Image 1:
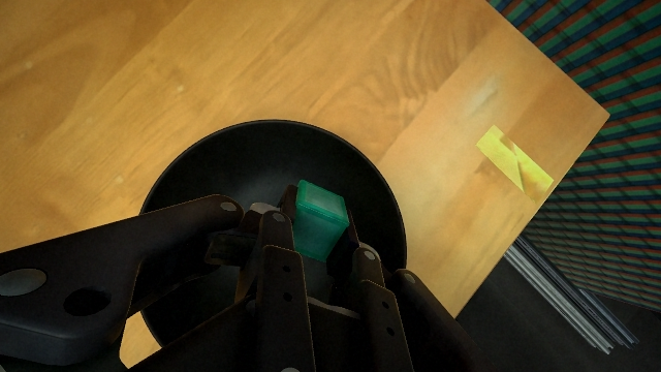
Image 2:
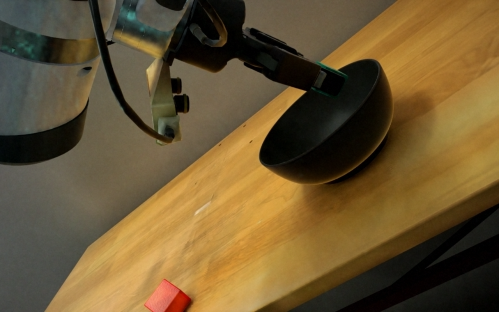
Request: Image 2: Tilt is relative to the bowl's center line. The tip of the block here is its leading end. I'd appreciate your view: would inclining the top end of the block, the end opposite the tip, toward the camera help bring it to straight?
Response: No
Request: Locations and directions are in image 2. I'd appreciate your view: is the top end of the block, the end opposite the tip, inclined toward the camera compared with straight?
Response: Yes
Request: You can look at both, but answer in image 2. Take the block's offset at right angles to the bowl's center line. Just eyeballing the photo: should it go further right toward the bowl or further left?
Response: It should go further left.
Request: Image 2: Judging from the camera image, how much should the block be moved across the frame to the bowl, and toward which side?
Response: 37 mm toward the left
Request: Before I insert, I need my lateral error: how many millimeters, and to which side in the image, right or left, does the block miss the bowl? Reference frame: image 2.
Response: 37 mm, right
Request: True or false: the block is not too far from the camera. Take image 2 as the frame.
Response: True
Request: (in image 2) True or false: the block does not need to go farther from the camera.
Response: False
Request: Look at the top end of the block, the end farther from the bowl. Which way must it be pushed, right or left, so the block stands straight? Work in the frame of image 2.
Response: Right
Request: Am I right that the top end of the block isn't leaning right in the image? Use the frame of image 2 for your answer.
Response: Yes
